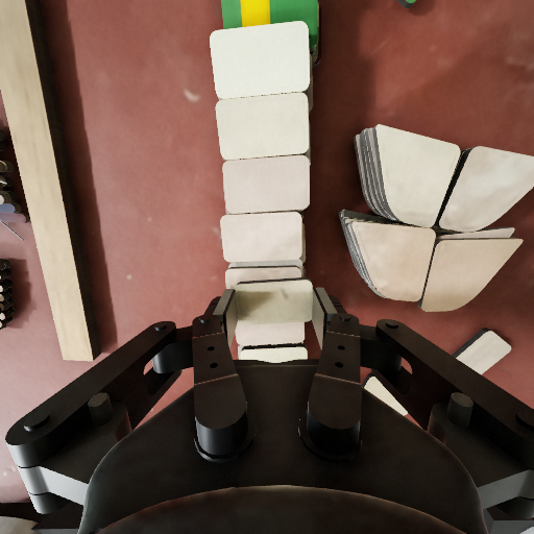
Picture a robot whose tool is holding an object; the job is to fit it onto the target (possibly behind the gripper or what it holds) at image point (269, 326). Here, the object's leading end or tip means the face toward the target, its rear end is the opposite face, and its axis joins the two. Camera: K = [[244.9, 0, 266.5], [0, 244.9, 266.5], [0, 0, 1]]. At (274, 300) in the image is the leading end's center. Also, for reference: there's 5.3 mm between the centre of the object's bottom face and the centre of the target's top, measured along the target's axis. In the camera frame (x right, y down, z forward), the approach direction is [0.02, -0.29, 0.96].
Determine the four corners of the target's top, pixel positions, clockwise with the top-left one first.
(232, 309), (304, 304), (305, 342), (237, 346)
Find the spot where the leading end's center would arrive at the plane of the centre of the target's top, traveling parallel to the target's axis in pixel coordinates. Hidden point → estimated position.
(274, 296)
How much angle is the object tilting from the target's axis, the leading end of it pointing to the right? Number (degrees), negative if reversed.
0
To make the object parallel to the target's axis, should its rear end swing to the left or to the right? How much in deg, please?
0°
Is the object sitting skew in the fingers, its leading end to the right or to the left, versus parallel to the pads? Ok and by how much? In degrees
Can't tell exactly from this view: probably between 14° left and 19° right. I'd look again from closer, or from another side.
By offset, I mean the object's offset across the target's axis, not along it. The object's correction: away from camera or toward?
Away from the camera.
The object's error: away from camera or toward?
Toward the camera.
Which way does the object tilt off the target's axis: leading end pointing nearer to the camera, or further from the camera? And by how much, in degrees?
nearer, 1°
